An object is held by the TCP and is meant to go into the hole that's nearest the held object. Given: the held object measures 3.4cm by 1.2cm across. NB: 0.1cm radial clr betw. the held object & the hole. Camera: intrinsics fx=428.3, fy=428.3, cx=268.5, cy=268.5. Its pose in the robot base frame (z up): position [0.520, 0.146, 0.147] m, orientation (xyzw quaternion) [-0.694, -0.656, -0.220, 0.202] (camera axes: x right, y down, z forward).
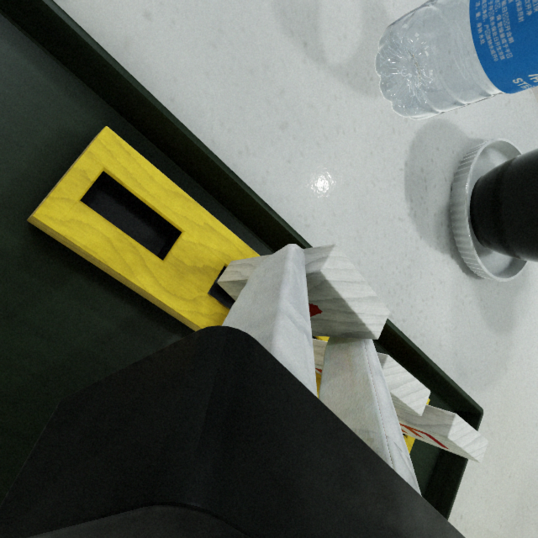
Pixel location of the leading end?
[250, 298]
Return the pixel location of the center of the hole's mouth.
[247, 302]
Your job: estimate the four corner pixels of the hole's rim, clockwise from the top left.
[225, 264], [283, 310], [268, 337], [207, 293]
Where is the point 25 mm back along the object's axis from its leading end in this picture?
[291, 296]
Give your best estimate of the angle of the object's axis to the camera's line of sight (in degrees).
37
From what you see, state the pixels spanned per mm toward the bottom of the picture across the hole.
2.4
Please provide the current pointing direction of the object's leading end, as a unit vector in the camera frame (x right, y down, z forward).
[-0.64, 0.08, 0.77]
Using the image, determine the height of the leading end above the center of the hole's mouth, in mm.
5.4
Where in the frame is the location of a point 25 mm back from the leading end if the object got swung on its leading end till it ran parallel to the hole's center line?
[287, 302]
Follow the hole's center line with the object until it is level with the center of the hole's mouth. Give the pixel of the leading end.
[243, 297]
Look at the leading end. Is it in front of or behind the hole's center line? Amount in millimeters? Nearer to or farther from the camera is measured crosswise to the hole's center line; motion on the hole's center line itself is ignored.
2.3 mm in front
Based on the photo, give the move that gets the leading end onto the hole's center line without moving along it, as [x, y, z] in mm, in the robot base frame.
[2.3, 1.9, 0.0]
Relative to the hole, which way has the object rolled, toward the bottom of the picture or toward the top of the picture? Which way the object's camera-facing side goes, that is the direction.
up
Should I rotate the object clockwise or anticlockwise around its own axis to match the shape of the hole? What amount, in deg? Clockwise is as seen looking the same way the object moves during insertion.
7 degrees anticlockwise
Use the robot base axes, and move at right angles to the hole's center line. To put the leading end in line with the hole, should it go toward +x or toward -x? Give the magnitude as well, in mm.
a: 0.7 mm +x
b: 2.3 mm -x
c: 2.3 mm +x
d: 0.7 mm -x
c
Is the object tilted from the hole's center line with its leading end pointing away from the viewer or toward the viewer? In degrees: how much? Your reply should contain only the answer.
4 degrees toward
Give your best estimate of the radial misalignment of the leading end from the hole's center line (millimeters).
3.0
